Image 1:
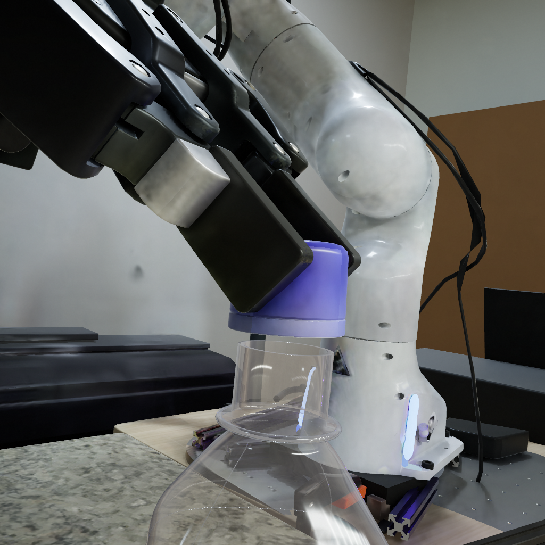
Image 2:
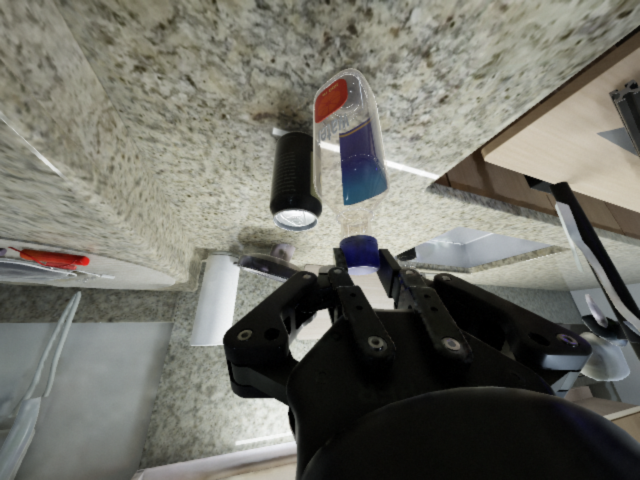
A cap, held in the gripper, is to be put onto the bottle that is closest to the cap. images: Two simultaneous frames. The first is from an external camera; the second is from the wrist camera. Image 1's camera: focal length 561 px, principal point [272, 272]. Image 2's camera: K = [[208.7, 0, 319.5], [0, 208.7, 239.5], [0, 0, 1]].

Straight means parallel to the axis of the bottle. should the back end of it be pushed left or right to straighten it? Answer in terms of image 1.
right

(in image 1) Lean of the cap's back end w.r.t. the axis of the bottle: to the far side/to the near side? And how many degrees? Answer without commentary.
1° to the far side

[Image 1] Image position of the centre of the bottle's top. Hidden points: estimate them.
[285, 347]

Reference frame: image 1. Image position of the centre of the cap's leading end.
[286, 331]

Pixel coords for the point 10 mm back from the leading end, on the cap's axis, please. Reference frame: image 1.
[288, 293]

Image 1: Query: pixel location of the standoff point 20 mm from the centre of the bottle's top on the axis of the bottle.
[293, 271]

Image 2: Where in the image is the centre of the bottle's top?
[356, 238]

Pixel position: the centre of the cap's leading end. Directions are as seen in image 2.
[358, 243]

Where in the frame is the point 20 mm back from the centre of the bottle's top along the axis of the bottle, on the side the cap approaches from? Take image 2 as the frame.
[358, 261]

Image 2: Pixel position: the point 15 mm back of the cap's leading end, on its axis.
[359, 260]

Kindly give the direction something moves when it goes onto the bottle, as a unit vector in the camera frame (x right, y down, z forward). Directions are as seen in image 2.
[-0.01, -0.92, 0.39]

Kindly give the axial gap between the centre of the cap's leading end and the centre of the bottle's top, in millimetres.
4.3

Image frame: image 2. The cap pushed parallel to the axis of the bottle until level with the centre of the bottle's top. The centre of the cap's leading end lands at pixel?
[357, 238]

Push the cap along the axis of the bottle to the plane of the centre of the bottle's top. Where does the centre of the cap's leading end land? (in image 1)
[284, 347]
